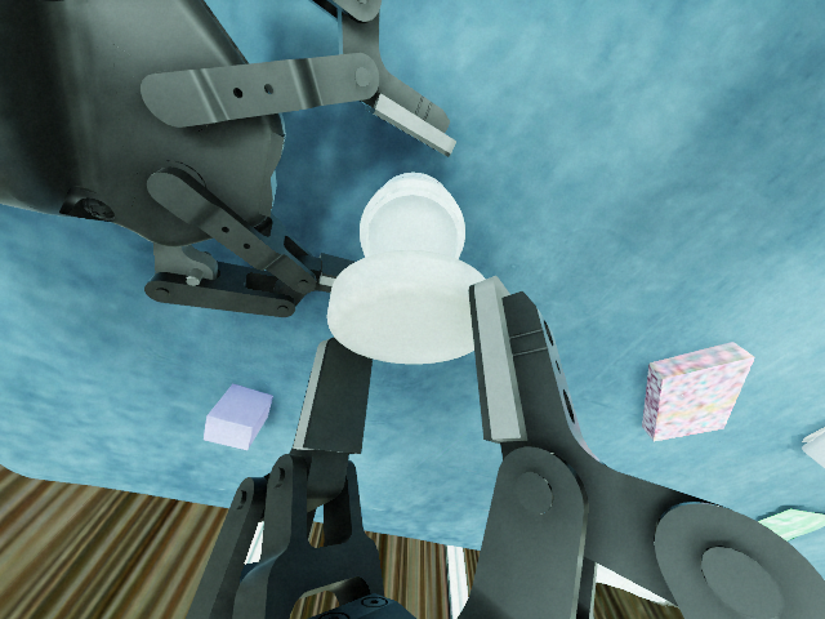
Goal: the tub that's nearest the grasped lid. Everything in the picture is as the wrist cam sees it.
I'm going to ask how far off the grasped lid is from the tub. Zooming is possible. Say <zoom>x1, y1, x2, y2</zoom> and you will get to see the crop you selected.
<zoom>210, 110, 520, 420</zoom>
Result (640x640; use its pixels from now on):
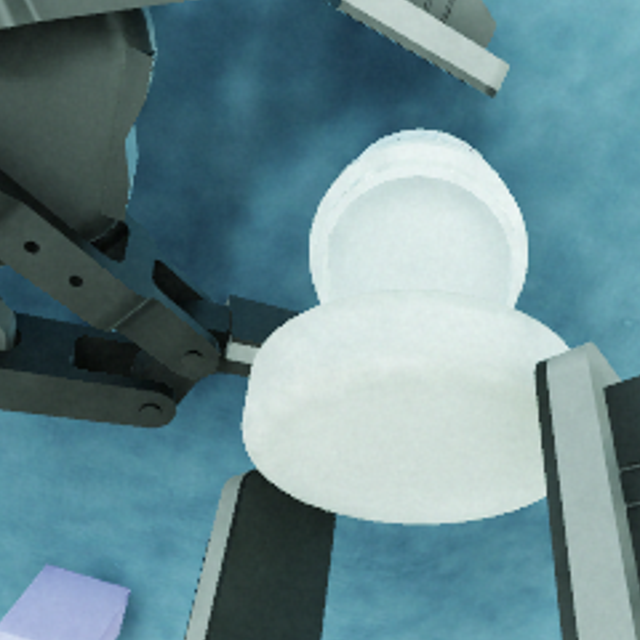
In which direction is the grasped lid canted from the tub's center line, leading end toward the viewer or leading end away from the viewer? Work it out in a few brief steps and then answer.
Leading end at [416, 403]
10 mm back along its center line: [415, 454]
If it were straight, that would be at [415, 437]
The difference has a component of 21.2 px away from the viewer
At about 5.04 px/mm, that's 21.2 / 5.04 = 4.2 mm
Its rear end leans asin(4.2 / 10) = 25° that way, so its leading end points toward the viewer
Answer: Toward
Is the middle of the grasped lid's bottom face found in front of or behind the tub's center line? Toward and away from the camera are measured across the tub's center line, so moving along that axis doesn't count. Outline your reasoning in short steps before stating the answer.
Leading end at [416, 403], tub at [417, 277]
Gap along the axis ≈ 32.9 mm
Pushed straight on, it lands at [418, 326]
Its miss has a component of 48.6 px away from the viewer
Scale that way ≈ 4.35 px/mm
Offset = 48.6 / 4.35 = 11.2 mm
Answer: Behind
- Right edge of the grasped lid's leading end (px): [576, 408]
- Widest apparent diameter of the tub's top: 208 px
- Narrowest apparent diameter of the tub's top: 199 px
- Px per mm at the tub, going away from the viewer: 4.6
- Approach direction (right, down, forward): [0.01, -0.54, 0.84]
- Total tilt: 25 degrees
